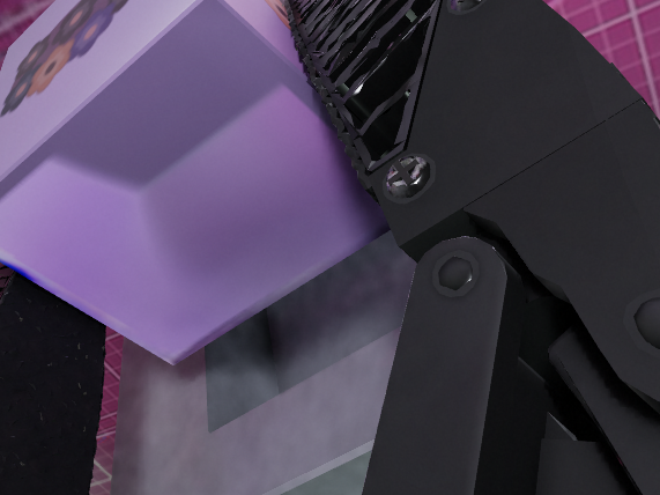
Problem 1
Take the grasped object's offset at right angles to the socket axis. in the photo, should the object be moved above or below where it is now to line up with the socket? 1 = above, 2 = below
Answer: 2
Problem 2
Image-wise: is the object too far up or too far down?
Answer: Too far up
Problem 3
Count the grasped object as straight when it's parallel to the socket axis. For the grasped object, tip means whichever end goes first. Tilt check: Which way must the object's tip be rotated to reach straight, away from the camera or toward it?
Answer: The tip must be rotated 3° toward the camera.
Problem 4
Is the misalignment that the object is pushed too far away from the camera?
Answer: Yes
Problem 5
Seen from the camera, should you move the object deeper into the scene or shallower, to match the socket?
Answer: Shallower
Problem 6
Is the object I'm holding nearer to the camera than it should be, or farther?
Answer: It's farther than it should be.
